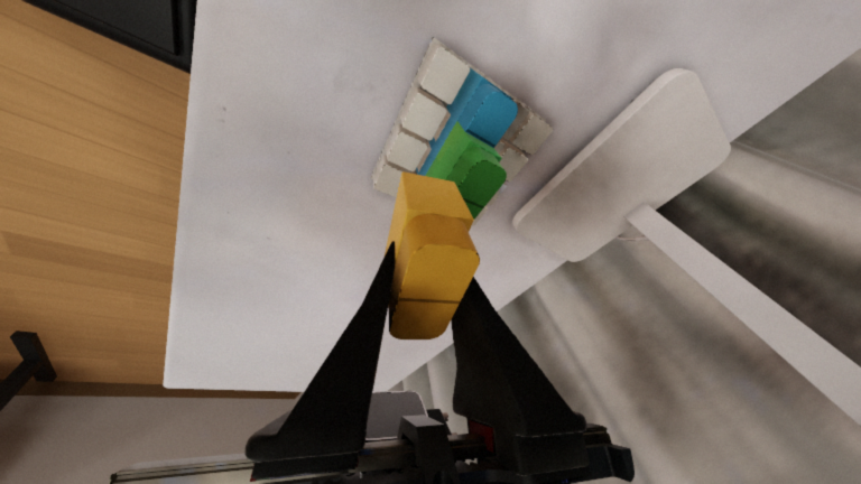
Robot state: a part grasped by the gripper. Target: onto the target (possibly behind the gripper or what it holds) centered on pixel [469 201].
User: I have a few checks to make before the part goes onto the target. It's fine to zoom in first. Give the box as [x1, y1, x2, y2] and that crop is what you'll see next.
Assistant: [240, 90, 550, 400]
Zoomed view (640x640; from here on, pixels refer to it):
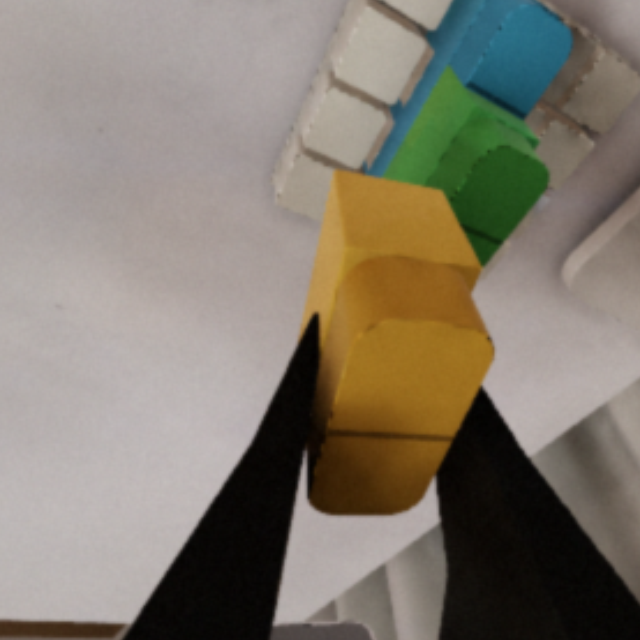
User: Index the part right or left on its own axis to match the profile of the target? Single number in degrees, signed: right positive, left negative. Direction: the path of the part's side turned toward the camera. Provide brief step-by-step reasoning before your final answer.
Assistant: Across its leading end, its midline runs from (312, 270) to (411, 284)
Matched to the target, that would run from (315, 260) to (406, 294)
So it's rolled about 14° left
Final answer: +14
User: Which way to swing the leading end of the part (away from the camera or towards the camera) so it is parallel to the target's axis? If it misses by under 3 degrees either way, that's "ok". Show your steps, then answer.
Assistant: Leading end at (362, 278)
50 mm back along its center line: (386, 408)
If it were straight, that would be at (389, 422)
The difference has a component of 13.1 px towards the camera
At about 2.72 px/mm, that's 13.1 / 2.72 = 4.8 mm
Its tail end leans asin(4.8 / 50) = 6° that way, so its leading end points away from the camera
Final answer: towards
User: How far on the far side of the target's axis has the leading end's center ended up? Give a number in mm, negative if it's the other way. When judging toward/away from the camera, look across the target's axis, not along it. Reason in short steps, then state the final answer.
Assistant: Leading end at (362, 278), target at (472, 231)
Gap along the axis ≈ 22.9 mm
Pushed straight on, it lands at (354, 232)
Its miss has a component of 36.5 px towards the camera
Scale that way ≈ 2.46 px/mm
Offset = 36.5 / 2.46 = 14.8 mm
Final answer: -14.8
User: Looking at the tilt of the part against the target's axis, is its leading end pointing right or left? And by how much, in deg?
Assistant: left, 1 degree
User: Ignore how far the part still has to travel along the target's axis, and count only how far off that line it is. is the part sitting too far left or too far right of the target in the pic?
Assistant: too far left
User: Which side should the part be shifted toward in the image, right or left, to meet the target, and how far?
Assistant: Right, 36.7 mm
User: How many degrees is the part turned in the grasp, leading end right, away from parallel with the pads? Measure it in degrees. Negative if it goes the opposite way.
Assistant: -1
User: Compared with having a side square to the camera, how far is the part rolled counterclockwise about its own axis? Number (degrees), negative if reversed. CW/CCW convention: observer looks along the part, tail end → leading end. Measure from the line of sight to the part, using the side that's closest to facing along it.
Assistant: -22
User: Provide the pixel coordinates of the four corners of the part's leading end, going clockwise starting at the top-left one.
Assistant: (333, 168), (443, 190), (384, 360), (295, 351)
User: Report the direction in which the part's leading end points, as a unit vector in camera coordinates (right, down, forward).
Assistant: [-0.15, -0.62, 0.77]
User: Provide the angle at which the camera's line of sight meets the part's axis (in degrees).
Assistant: 35 degrees
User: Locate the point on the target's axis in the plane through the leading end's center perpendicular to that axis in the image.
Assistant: (492, 274)
